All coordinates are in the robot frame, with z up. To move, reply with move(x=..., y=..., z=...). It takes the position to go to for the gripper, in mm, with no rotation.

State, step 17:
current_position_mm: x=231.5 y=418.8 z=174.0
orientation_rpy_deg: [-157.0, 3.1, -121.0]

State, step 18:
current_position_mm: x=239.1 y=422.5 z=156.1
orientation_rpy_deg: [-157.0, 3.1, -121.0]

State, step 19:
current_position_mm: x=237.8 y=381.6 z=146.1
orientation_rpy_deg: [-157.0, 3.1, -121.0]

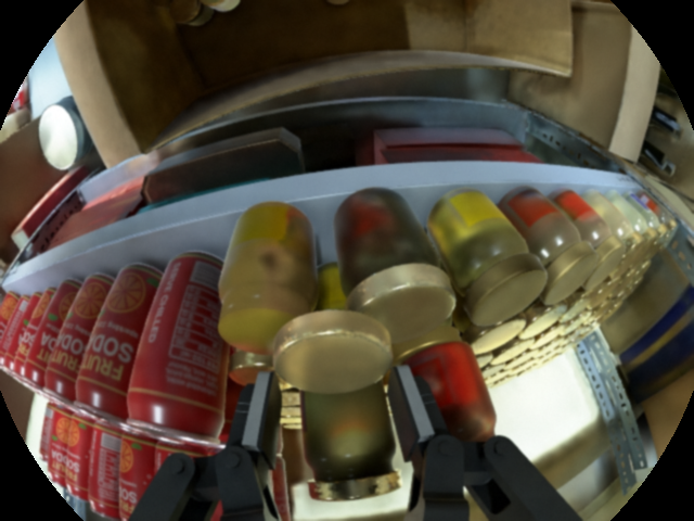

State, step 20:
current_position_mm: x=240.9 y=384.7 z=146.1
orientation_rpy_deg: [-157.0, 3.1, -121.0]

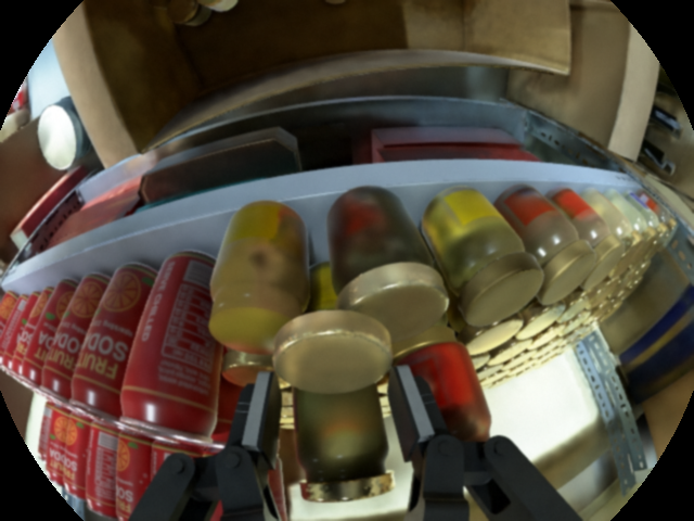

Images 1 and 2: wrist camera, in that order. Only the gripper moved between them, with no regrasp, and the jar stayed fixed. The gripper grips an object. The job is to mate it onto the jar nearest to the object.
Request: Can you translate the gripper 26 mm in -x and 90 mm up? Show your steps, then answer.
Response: Now at x=240.9 y=384.7 z=146.1
Move by x=-26.0 y=0.0 z=90.0
x: 240.9 - 26.0 = 214.9
y: 384.7 + 0.0 = 384.7
z: 146.1 + 90.0 = 236.1
Answer: move(x=214.9, y=384.7, z=236.1)

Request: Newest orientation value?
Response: [-157.0, 3.1, -121.0]
